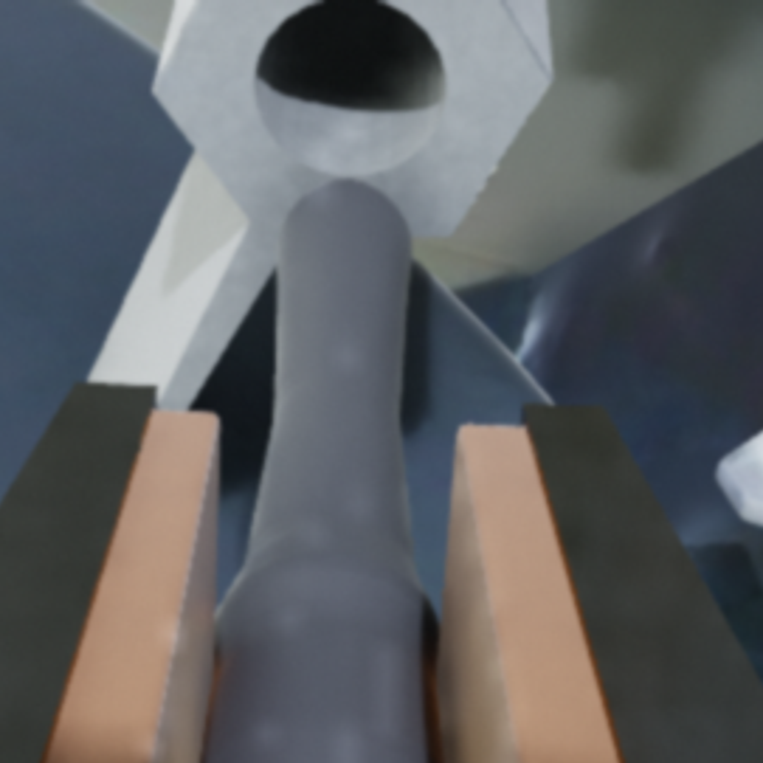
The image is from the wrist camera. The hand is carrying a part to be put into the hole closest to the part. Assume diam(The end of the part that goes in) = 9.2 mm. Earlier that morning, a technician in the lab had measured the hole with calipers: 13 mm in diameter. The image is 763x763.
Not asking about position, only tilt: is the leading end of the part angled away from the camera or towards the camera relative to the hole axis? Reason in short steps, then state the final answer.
If it were straight, the part would be seen about 31° from end-on
It's seen about 26° from end-on
Its back end leans 31 - 26 = 5° towards the camera, so its leading end points away from the camera
Answer: Away

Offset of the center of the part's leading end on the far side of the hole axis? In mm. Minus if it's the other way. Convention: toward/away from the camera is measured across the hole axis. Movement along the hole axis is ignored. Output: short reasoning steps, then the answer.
Leading end at (346,217), hole at (350,89)
Gap along the axis ≈ 1.7 mm
Pushed straight in, it lands at (347,205)
Its miss has a component of 115.1 px away from the camera
Scale that way ≈ 13.01 px/mm
Offset = 115.1 / 13.01 = 8.8 mm
Answer: 8.8

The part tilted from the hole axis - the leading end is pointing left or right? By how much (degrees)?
1° left
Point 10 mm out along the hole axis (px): (343,163)
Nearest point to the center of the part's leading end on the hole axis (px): (349,101)
